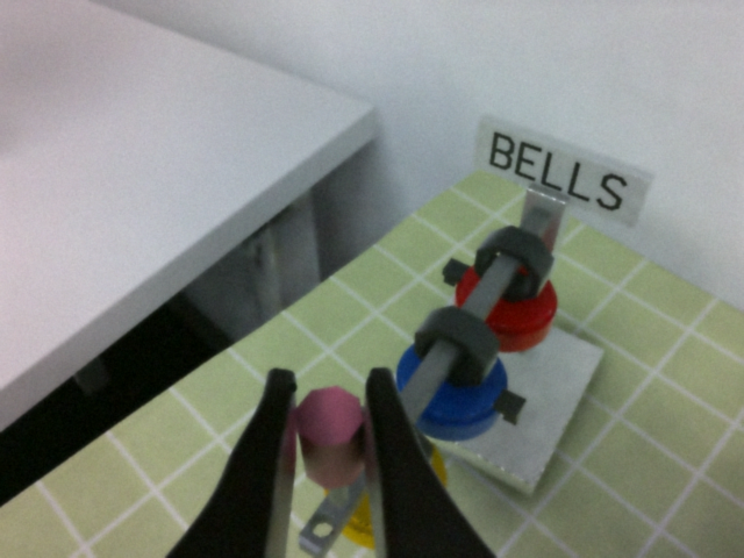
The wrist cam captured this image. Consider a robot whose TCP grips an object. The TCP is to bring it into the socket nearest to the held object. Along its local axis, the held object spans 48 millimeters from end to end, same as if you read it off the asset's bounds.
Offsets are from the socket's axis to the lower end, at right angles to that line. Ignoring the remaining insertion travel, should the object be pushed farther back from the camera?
Yes.
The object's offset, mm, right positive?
5.7 mm
